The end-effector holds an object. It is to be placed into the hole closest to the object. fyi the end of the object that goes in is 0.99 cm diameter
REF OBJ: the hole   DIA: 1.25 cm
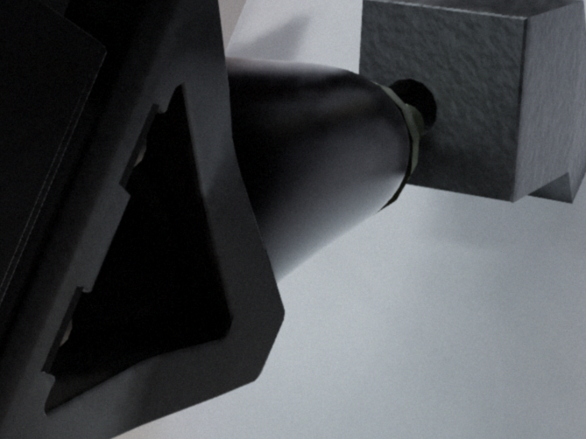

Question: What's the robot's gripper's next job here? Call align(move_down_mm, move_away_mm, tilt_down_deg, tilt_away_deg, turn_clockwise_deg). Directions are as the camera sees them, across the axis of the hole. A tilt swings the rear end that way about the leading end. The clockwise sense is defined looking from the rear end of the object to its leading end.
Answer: align(-2.6, -1.2, -1, -1, 0)

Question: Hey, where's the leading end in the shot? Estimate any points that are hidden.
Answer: [405, 124]

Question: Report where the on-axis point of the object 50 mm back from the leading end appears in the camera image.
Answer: [282, 176]

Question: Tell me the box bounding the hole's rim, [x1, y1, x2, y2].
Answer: [381, 78, 436, 138]

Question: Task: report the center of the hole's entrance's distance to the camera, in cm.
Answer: 35.2 cm

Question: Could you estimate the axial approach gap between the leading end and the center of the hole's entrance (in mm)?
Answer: 1.5 mm

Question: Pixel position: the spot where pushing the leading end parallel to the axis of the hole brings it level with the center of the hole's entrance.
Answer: [408, 122]

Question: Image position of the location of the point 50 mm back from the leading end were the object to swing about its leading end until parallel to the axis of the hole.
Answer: [286, 170]
